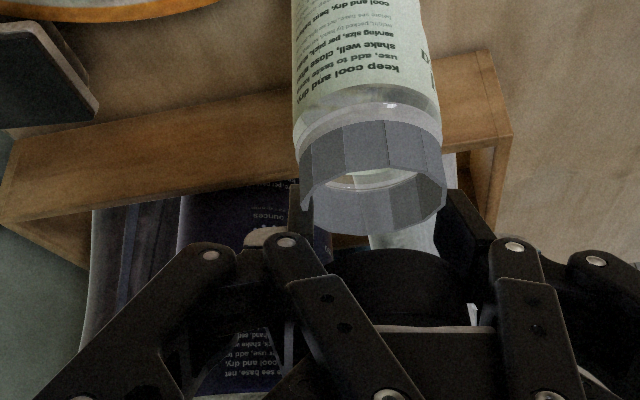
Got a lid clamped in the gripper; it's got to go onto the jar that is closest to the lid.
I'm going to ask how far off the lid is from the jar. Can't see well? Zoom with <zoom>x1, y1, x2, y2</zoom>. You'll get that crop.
<zoom>200, 80, 520, 400</zoom>
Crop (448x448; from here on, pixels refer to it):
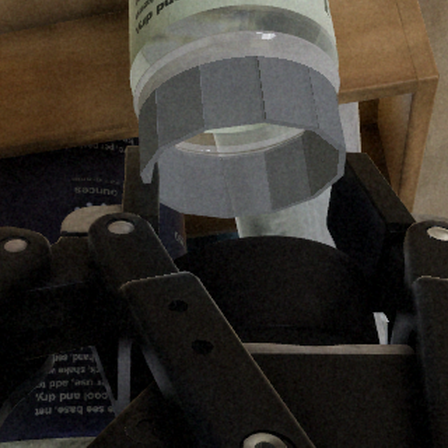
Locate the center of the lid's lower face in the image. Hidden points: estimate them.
(254, 298)
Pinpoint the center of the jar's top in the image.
(244, 174)
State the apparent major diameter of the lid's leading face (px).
222
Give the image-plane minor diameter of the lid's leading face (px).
112
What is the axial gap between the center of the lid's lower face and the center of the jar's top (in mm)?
20.2
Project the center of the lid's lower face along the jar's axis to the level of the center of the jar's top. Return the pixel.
(244, 215)
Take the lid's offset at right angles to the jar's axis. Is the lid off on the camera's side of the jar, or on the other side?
the other side
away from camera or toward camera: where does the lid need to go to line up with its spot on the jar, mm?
toward camera, 20.3 mm
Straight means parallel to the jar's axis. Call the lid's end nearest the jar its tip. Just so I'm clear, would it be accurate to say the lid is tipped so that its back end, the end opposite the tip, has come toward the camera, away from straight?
Yes
